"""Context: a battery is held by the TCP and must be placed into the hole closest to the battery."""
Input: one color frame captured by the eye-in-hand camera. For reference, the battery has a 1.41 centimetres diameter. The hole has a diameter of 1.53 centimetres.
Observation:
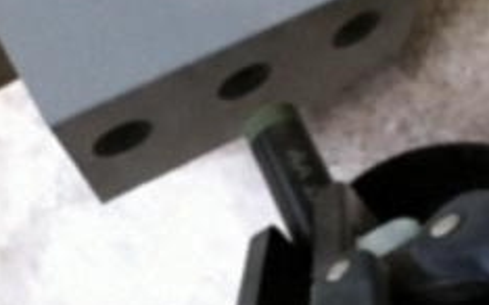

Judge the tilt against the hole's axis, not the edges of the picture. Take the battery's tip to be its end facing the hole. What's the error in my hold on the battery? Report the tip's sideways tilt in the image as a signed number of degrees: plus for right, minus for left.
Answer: 5°

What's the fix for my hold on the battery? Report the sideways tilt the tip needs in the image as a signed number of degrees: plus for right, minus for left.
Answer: -5°

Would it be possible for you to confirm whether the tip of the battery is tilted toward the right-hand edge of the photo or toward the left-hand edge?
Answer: It is tilted toward the right-hand edge.

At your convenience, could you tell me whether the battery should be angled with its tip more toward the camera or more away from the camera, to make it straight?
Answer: Toward

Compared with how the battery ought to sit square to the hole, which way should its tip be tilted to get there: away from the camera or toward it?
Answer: Toward it

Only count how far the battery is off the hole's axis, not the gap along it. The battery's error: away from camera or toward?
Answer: Toward the camera.

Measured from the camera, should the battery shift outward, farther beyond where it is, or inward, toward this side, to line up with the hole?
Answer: Outward
